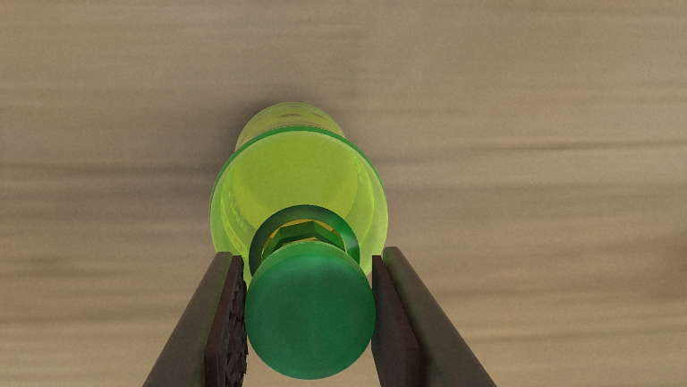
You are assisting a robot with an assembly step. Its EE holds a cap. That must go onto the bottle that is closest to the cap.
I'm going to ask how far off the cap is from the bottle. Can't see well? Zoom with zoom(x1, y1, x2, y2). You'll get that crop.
zoom(240, 190, 430, 380)
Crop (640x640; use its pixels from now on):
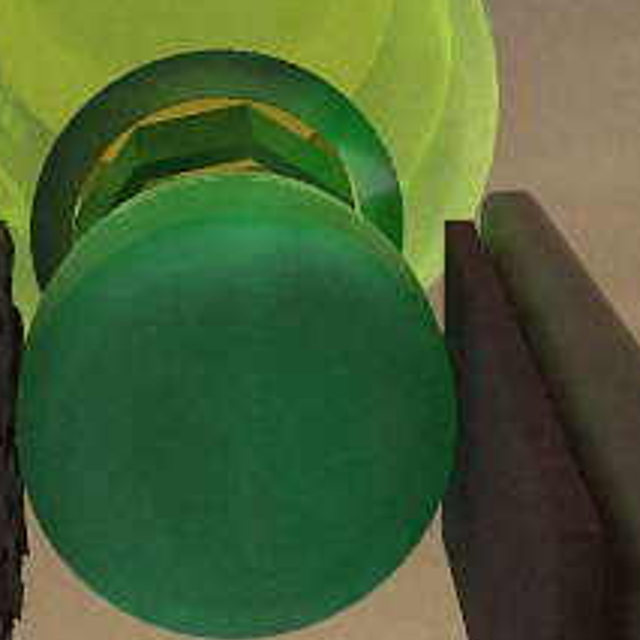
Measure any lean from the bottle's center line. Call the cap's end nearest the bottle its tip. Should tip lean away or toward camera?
toward
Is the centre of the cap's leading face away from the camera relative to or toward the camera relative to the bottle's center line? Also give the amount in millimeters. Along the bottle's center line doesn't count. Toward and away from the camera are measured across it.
0 mm
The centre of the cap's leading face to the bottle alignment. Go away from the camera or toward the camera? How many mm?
0 mm
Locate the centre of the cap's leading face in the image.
(232, 366)
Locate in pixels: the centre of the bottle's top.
(224, 288)
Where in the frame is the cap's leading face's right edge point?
(430, 339)
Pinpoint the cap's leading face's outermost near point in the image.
(208, 170)
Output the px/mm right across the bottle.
12.5
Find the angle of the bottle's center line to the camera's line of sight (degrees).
20°
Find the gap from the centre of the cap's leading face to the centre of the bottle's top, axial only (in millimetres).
15 mm
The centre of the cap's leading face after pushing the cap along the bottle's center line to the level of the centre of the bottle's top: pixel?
(223, 293)
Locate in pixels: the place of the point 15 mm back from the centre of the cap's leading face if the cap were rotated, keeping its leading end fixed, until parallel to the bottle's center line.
(242, 454)
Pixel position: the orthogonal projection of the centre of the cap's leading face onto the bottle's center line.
(233, 360)
